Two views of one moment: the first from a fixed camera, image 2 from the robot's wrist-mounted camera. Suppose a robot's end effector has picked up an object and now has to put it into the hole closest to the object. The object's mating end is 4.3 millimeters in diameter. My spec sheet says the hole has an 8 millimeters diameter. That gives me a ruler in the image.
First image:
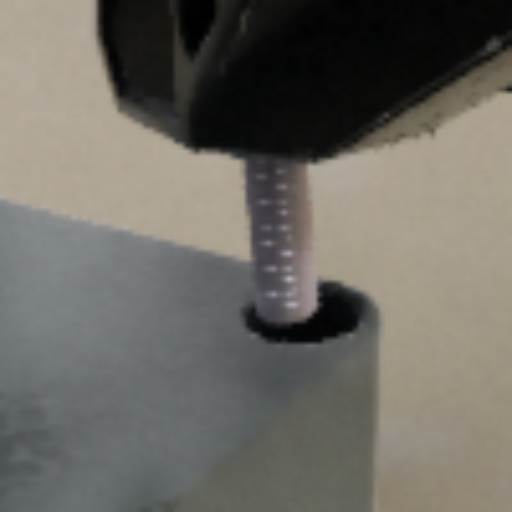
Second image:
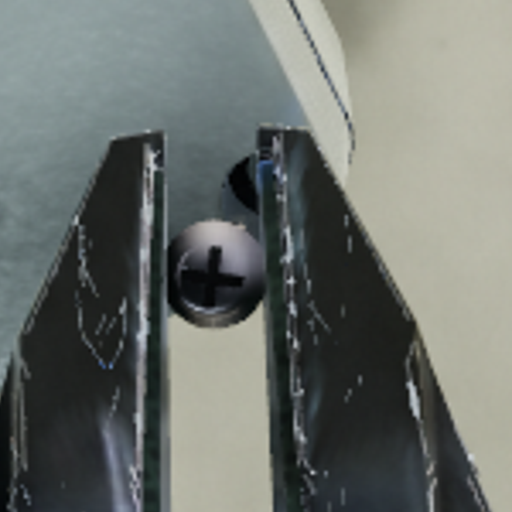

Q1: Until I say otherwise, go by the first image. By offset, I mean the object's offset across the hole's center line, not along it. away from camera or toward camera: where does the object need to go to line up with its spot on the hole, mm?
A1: away from camera, 4 mm

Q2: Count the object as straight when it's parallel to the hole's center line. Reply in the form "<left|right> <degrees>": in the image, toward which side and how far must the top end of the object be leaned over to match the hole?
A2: right 7.2

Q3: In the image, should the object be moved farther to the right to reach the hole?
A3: Yes

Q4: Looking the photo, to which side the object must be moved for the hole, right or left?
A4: Right

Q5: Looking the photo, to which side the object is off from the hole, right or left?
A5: Left

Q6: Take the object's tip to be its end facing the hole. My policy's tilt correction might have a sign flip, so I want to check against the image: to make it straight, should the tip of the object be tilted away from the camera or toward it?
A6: The tip should be tilted away from the camera.

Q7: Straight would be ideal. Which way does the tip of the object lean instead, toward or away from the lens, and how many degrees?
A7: Toward the lens, 10.5°

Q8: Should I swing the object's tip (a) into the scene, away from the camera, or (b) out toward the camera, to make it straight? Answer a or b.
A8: a
